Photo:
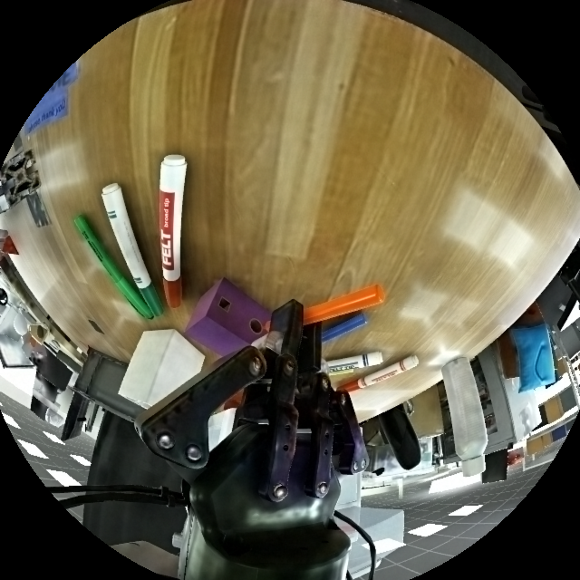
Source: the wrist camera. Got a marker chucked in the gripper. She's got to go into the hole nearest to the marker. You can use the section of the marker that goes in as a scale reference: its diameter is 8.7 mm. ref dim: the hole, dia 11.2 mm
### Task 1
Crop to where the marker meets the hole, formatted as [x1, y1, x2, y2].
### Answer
[210, 280, 310, 380]
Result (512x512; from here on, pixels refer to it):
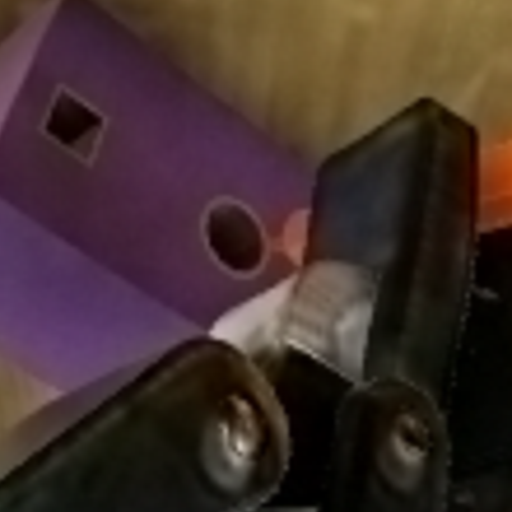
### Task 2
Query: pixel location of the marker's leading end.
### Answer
[269, 248]
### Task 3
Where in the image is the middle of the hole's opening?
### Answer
[235, 237]
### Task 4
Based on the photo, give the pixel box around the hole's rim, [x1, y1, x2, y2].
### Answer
[206, 203, 263, 271]
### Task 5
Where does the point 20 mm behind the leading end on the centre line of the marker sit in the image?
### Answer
[350, 226]
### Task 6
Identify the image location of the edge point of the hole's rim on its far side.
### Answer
[258, 226]
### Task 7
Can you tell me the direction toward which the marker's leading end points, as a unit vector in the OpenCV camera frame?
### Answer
[-0.65, 0.29, 0.70]
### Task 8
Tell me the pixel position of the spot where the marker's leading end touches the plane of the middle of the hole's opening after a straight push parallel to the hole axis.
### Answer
[255, 256]
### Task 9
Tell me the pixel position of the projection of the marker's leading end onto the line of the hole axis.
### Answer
[249, 229]
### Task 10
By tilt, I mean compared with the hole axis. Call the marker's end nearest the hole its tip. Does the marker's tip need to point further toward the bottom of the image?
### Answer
Yes
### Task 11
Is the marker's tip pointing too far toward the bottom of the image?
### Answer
No
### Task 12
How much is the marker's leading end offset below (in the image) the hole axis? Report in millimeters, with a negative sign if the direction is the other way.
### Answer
3.9
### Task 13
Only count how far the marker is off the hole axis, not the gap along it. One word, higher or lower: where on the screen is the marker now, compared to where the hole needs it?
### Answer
lower
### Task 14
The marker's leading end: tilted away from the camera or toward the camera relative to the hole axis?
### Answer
away
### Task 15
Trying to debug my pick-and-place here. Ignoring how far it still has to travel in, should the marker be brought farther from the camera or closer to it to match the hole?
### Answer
Closer
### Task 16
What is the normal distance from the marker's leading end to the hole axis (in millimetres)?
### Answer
4.4
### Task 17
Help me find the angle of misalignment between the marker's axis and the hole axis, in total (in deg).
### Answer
14
